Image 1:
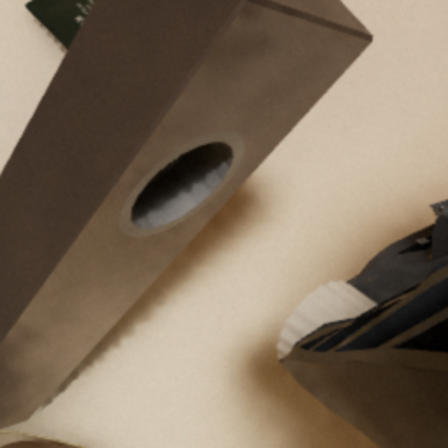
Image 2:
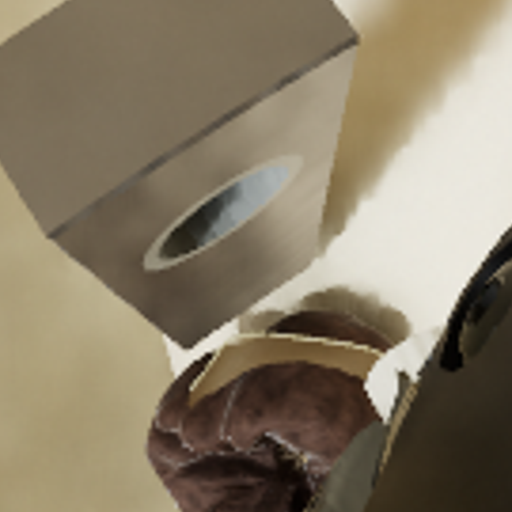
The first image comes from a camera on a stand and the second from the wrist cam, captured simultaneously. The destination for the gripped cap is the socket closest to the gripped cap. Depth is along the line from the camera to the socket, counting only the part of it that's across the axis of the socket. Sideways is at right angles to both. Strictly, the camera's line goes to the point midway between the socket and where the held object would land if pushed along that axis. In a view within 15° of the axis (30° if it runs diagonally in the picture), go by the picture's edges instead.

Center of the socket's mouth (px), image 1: x=181, y=188
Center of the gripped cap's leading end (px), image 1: x=315, y=325
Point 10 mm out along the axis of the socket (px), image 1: x=217, y=237
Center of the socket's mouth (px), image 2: x=223, y=213
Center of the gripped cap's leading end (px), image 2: x=424, y=361
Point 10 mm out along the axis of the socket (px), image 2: x=271, y=282
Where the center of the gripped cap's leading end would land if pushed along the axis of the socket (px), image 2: x=290, y=171
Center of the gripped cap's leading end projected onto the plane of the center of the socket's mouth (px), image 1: x=214, y=190

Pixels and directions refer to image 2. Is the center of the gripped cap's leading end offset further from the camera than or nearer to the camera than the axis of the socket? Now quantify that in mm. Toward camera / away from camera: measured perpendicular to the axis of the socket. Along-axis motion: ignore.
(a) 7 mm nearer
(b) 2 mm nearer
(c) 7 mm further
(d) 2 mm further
d

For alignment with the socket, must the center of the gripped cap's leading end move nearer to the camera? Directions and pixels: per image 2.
Yes

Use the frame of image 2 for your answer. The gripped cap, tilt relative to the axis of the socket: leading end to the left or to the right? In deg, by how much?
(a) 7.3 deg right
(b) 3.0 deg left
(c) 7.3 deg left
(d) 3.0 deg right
a

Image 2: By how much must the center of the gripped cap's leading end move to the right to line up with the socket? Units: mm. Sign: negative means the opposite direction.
-9

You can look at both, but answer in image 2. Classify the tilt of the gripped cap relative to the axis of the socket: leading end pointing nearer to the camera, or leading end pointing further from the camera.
Further

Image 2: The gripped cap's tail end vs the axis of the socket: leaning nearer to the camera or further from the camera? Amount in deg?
Nearer, 25.5 deg

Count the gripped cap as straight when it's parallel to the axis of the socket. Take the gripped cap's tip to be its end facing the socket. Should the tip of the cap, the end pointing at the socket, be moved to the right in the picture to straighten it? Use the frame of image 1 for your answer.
Yes

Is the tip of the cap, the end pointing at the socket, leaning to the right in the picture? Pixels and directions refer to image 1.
No
